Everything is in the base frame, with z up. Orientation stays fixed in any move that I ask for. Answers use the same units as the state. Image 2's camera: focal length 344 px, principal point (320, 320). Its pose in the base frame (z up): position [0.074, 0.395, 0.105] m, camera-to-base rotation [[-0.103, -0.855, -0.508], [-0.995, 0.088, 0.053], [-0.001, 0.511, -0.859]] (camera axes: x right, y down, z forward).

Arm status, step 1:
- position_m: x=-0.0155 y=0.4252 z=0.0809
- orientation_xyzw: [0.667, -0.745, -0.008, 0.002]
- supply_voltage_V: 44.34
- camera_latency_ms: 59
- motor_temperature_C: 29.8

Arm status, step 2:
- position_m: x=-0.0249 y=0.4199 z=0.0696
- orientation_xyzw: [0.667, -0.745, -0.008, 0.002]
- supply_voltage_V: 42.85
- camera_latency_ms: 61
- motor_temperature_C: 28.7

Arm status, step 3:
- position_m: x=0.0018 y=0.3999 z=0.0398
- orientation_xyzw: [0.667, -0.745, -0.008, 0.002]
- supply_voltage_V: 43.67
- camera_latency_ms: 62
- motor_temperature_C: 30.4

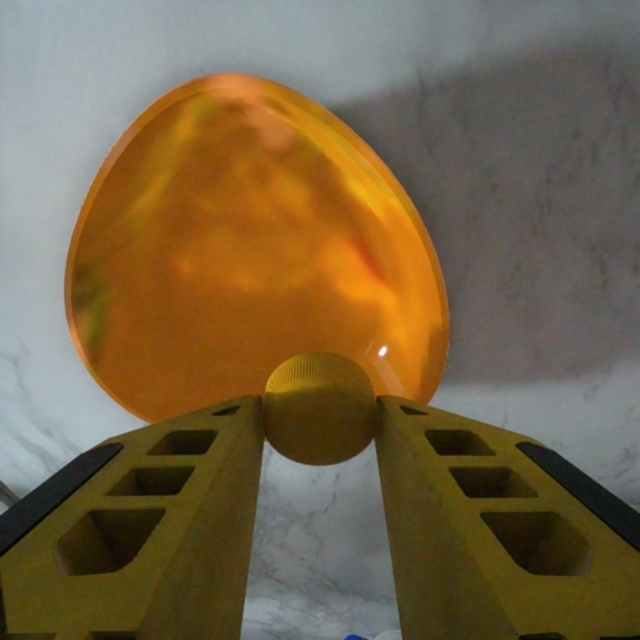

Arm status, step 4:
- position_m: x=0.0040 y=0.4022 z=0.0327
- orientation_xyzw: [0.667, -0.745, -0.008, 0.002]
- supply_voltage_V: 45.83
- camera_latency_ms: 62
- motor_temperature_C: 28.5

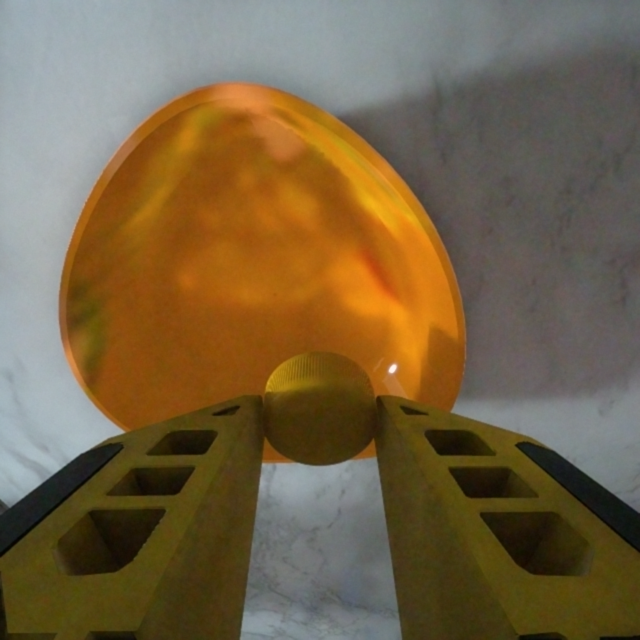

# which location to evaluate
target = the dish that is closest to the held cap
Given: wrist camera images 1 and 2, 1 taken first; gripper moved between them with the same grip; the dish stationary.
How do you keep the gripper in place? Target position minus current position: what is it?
x=0.0000 y=0.0000 z=0.0000

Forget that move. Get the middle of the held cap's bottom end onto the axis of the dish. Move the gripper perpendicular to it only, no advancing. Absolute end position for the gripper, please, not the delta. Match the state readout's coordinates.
x=0.0200 y=0.4130 z=0.0327

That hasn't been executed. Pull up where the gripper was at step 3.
x=0.0018 y=0.3999 z=0.0398

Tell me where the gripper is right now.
x=0.0040 y=0.4022 z=0.0327
